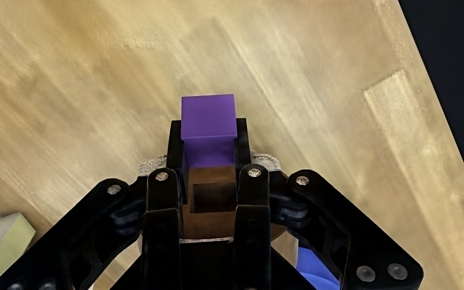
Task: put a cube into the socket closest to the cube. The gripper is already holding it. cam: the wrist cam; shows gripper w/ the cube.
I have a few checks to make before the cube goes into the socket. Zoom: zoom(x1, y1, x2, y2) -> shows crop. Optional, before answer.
zoom(110, 50, 300, 240)
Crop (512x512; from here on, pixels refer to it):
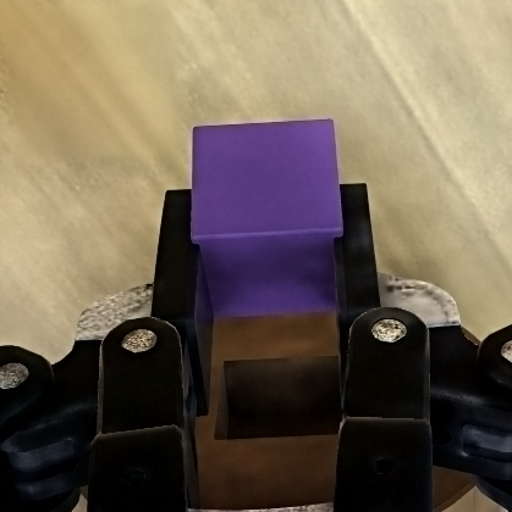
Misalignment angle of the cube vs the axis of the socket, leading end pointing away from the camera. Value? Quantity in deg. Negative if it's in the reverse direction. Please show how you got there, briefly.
If it were straight, the cube would be seen about 61° from end-on
It's seen about 36° from end-on
Its rear end leans 61 - 36 = 25° nearer to the camera, so its leading end points further from the camera
Answer: +25
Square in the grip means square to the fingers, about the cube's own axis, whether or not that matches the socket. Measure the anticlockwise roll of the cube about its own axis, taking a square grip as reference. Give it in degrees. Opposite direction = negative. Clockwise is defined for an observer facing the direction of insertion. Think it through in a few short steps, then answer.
Across its leading end, its midline runs from (206, 264) to (339, 256)
Square in the fingers, that would run from (206, 263) to (339, 257)
So it's rolled about 1° anticlockwise
Answer: +1
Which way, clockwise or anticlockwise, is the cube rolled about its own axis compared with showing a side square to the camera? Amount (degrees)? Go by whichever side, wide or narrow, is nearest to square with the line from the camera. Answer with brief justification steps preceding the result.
Across its leading end, its midline runs from (206, 264) to (339, 256)
Square to the camera, that would run from (206, 266) to (339, 253)
So it's rolled about 3° clockwise
Answer: Clockwise, 3°
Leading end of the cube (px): (273, 260)
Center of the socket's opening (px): (284, 395)
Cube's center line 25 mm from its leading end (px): (265, 177)
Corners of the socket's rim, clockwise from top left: (222, 360), (349, 354), (354, 433), (213, 440)
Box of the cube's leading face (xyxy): [206, 204, 344, 320]
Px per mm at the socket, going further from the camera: 2.9
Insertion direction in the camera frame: [0.04, 0.88, 0.48]
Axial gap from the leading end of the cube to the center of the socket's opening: 32.1 mm
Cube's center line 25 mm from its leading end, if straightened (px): (263, 140)
